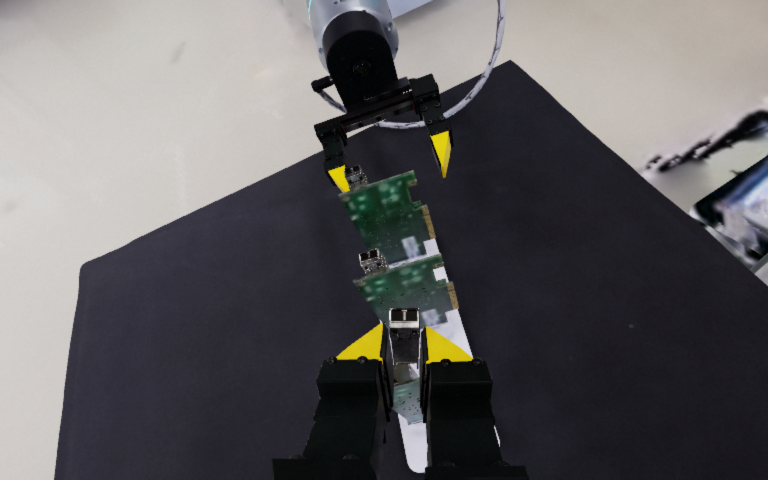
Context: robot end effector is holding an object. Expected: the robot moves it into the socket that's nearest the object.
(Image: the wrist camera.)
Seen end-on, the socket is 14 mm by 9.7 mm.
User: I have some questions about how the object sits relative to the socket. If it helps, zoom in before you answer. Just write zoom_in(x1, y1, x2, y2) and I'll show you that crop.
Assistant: zoom_in(340, 310, 440, 410)
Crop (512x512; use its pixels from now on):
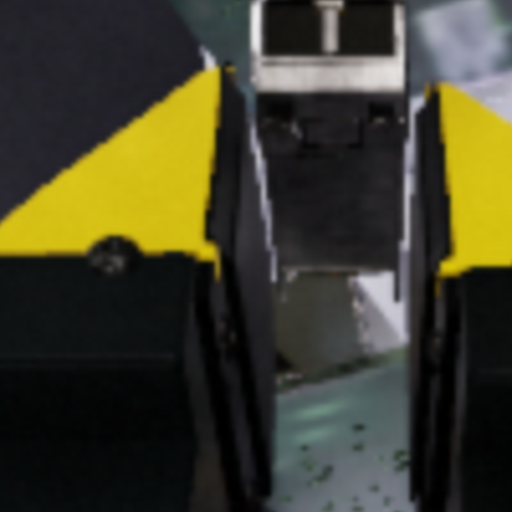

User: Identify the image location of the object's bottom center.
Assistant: (340, 267)

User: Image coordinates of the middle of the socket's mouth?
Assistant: (294, 322)

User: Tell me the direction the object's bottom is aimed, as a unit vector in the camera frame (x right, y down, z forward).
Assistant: [0.06, 0.61, 0.79]

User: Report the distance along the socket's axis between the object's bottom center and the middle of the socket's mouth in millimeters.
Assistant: 9.1 mm

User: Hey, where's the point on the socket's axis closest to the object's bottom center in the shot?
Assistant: (275, 302)

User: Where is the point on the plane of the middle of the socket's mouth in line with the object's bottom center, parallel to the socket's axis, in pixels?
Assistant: (356, 289)

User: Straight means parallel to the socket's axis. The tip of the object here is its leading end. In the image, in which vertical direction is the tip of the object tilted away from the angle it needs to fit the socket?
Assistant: Down

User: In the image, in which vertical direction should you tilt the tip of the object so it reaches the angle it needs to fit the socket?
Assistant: Up

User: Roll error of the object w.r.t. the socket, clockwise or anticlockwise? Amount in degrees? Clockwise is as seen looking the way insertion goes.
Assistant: 12° clockwise

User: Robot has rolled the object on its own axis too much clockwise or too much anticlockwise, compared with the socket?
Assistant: clockwise

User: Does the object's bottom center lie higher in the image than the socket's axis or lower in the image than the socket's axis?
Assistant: Higher

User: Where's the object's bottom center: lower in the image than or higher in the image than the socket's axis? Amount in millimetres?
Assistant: 3.3 mm higher

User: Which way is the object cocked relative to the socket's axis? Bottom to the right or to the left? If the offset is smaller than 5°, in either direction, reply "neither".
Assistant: Left
